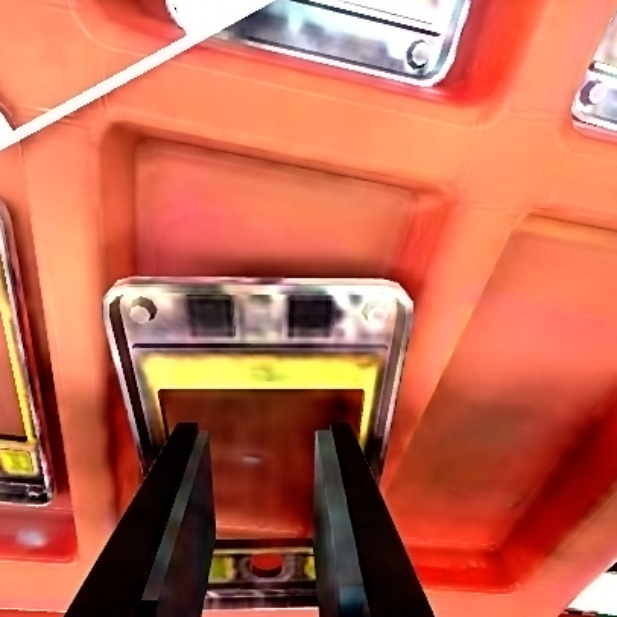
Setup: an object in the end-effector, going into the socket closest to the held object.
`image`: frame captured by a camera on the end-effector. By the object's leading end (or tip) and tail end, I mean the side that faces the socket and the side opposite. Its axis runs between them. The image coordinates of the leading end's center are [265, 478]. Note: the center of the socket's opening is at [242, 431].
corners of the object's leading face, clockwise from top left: [103, 272], [411, 275], [353, 591], [181, 594]
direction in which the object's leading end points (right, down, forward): [-0.03, -0.55, 0.84]

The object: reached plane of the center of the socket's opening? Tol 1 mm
no
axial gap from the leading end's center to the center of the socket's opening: 14.7 mm
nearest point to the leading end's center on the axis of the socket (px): [237, 476]
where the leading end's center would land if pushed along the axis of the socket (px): [266, 432]

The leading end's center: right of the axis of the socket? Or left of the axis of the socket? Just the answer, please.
right

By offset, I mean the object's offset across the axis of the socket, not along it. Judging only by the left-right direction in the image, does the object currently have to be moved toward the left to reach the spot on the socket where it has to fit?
Yes

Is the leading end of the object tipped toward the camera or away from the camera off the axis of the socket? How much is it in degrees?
0 deg

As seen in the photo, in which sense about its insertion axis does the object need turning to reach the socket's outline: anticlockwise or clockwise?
clockwise
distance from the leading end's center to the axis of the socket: 6.1 mm
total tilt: 0 deg
